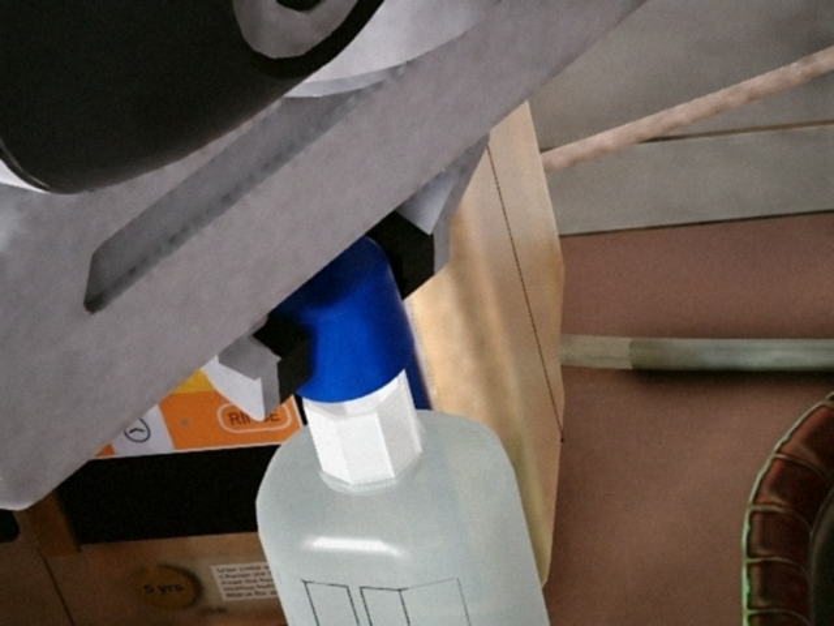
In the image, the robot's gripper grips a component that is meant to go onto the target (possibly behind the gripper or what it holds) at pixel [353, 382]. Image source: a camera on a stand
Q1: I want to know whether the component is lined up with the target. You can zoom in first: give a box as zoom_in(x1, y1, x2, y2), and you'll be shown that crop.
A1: zoom_in(220, 200, 450, 430)
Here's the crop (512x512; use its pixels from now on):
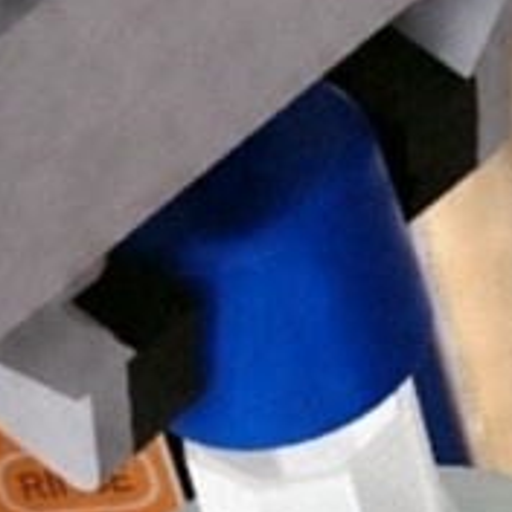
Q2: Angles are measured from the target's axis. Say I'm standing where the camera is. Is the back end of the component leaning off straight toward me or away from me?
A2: Away
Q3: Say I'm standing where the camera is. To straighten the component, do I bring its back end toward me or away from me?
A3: Toward
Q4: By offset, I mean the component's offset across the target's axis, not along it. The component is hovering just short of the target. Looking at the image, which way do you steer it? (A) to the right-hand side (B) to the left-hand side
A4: B
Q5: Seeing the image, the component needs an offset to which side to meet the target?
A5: The left
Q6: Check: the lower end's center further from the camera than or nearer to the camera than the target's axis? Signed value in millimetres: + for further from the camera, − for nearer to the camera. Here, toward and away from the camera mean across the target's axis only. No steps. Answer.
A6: +4.0
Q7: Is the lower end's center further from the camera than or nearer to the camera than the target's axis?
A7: Further
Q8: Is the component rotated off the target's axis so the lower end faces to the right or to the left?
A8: Right
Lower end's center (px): (289, 352)
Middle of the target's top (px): (296, 405)
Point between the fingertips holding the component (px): (245, 288)
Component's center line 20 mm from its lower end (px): (231, 196)
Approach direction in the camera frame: [0.19, 0.74, 0.64]
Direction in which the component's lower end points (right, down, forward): [0.26, 0.75, 0.61]
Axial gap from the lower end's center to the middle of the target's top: 3.3 mm
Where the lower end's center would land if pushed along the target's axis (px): (296, 376)
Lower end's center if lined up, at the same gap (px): (289, 380)
